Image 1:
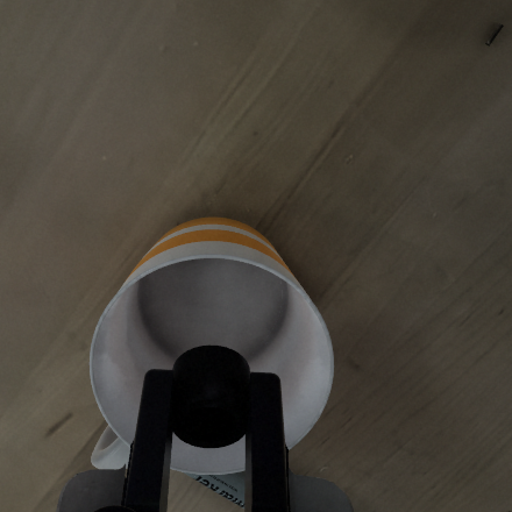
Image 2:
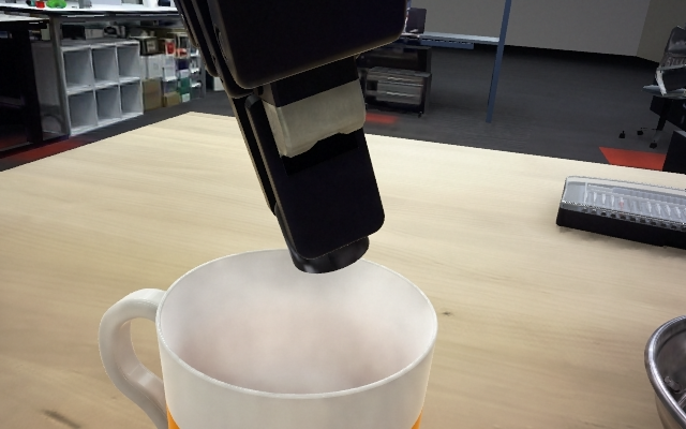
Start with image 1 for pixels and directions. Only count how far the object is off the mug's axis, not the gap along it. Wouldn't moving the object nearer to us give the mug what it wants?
No
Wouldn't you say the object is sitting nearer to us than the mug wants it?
Yes
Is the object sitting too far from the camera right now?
No
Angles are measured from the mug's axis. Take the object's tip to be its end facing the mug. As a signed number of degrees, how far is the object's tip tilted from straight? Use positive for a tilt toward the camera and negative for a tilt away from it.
+20°
